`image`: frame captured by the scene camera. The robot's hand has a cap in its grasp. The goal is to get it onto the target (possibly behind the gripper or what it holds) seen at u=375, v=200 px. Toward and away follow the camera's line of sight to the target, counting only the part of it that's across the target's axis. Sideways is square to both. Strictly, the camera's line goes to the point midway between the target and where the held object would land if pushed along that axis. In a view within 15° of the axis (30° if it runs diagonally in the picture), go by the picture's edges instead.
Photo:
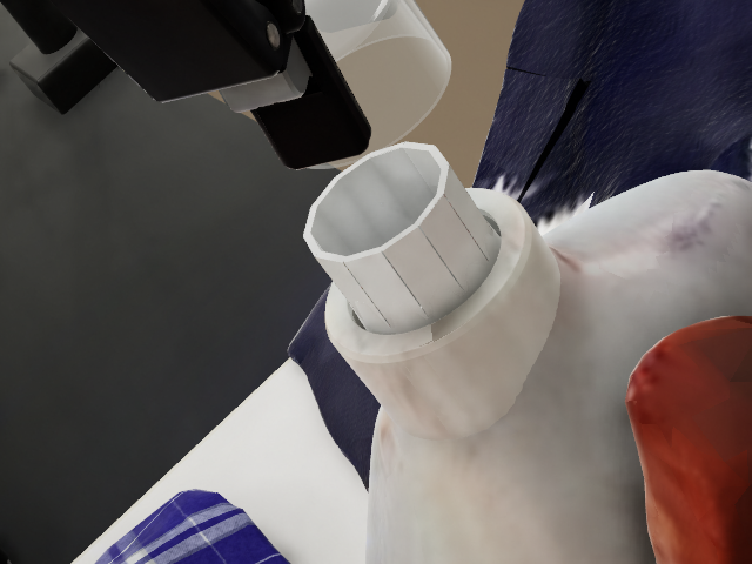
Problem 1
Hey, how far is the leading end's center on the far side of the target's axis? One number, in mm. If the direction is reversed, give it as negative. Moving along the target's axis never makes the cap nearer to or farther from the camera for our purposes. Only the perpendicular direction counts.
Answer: 9
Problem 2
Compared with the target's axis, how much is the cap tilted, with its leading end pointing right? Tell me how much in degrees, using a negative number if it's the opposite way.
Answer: -1
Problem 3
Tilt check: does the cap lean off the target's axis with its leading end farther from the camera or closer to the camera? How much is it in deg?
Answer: 2° farther
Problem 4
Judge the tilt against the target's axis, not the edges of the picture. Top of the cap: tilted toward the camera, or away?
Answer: Toward
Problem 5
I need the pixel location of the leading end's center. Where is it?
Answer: (364, 100)
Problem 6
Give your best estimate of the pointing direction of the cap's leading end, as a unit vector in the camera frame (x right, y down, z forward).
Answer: [0.45, 0.65, 0.61]
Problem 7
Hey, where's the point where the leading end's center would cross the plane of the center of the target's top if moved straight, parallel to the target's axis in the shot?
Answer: (402, 157)
